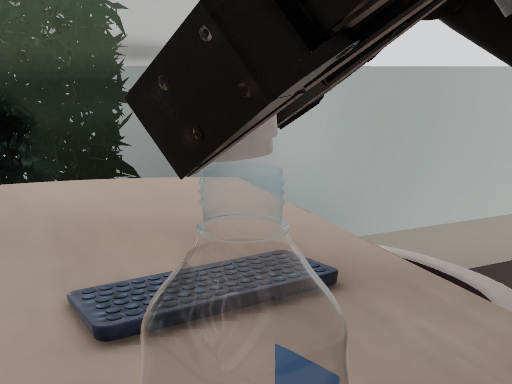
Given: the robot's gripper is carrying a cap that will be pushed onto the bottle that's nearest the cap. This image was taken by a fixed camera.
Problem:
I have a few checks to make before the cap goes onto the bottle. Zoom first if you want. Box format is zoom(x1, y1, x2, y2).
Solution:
zoom(140, 90, 370, 320)
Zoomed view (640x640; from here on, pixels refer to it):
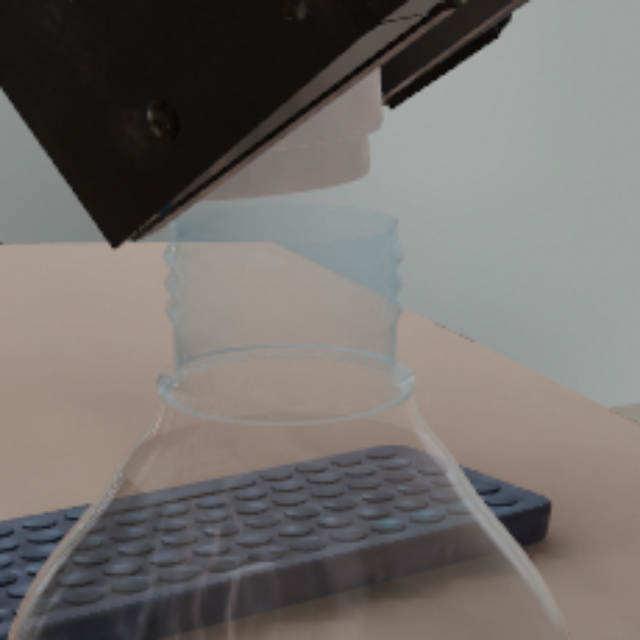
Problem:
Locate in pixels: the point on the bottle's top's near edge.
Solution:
[287, 265]
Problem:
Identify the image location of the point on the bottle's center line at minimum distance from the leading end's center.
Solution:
[284, 170]
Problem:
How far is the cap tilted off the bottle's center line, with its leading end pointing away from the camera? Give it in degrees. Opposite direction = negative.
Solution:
-1
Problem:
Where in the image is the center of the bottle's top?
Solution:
[284, 241]
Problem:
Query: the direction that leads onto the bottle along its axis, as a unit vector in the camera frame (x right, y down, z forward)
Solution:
[0.01, 0.98, 0.21]
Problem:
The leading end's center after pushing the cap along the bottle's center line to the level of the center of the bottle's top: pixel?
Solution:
[233, 255]
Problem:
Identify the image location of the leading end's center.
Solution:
[232, 181]
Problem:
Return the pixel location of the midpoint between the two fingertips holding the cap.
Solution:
[142, 100]
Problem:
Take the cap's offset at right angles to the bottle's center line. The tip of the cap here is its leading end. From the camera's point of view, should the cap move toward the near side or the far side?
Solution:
Toward the far side.
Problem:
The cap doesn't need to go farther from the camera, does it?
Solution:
Yes, it does.
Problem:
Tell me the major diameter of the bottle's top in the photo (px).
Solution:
241 px
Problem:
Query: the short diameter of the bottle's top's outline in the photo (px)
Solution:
44 px
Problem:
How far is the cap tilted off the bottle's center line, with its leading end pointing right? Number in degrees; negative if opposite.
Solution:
3
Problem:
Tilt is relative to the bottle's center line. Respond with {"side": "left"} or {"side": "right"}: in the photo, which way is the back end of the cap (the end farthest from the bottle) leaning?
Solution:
{"side": "left"}
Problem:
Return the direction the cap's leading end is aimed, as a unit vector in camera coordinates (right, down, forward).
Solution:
[0.06, 0.98, 0.19]
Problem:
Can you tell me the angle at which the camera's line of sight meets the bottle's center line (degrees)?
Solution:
79 degrees
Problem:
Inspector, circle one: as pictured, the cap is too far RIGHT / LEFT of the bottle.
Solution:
Left
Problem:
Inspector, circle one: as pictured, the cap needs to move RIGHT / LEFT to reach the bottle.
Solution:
Right
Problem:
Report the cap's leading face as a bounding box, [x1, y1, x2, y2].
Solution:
[92, 163, 370, 202]
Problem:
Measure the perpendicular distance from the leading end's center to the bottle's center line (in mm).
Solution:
9.3 mm
